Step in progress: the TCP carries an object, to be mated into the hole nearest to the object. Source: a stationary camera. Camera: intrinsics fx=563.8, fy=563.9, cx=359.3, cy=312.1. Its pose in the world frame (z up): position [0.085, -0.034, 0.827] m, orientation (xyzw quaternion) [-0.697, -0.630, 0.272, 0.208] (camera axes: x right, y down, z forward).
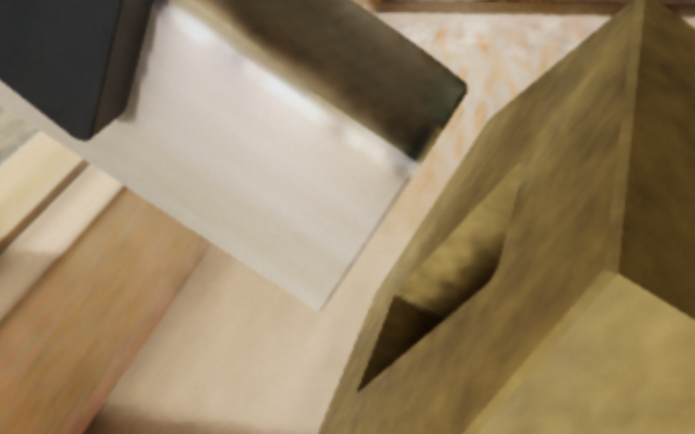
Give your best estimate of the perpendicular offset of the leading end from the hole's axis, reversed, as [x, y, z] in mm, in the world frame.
[3.9, -3.8, -3.3]
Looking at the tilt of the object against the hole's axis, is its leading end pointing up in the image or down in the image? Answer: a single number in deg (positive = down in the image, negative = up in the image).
3.7
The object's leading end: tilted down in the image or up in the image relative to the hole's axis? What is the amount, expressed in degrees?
down, 3.7°
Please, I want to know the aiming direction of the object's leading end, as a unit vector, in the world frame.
[0.43, 0.76, -0.49]
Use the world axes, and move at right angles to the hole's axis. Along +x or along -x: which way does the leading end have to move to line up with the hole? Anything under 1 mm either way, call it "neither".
+x
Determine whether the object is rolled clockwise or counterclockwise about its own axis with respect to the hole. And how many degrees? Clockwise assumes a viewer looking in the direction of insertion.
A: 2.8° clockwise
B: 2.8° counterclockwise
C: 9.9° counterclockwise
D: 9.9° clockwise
A
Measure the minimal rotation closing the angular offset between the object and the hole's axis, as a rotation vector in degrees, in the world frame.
[0, 4, 6]
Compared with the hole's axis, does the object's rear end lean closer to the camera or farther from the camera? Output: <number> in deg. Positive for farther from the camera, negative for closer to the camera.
5.6
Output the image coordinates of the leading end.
[389, 210]
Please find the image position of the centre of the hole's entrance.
[431, 287]
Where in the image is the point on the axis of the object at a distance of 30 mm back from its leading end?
[202, 84]
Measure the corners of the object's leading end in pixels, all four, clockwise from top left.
[480, 72], [417, 170], [320, 315], [373, 232]
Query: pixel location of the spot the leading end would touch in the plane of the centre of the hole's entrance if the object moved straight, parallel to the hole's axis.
[453, 247]
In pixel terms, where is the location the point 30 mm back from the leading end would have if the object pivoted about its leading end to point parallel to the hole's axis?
[189, 93]
